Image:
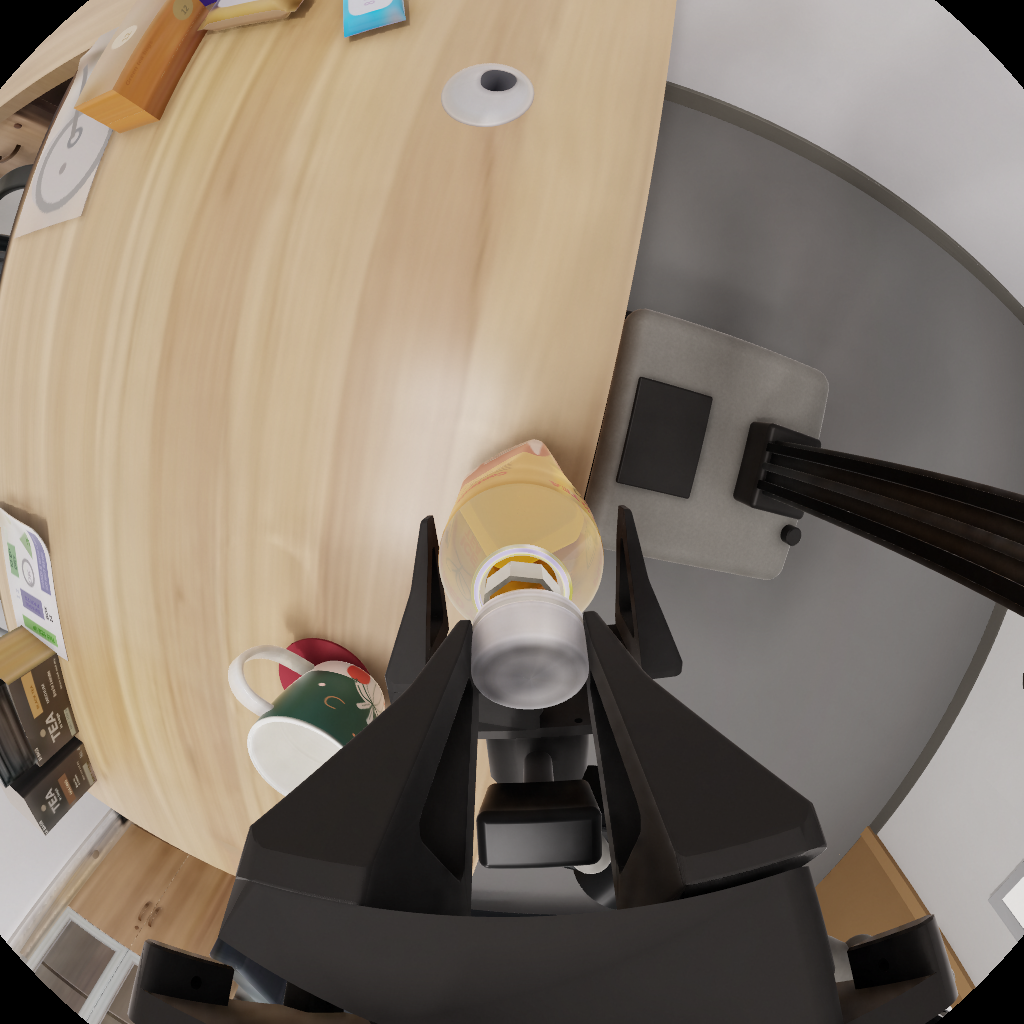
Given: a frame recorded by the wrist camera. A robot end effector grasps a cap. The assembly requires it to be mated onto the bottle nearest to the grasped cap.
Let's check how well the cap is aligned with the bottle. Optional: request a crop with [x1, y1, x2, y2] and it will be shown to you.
[440, 510, 640, 710]
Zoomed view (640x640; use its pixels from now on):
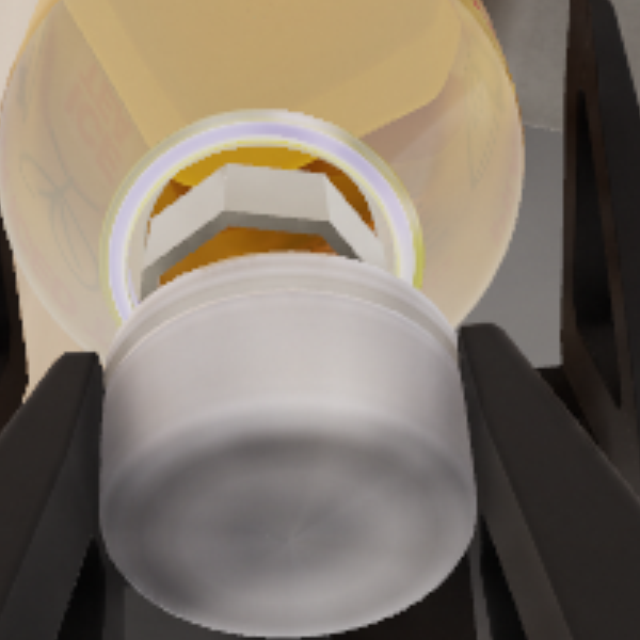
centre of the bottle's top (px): x=261, y=330
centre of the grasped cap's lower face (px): x=284, y=388
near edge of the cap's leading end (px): x=282, y=250
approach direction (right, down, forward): [0.02, -0.22, 0.97]
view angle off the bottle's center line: 26 degrees
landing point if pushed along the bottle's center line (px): x=282, y=331
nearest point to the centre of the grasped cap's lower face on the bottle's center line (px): x=262, y=387
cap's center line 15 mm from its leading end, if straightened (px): x=287, y=483
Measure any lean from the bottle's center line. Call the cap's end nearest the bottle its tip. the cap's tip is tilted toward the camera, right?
yes
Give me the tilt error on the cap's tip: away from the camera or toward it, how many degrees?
Toward the camera, 18°
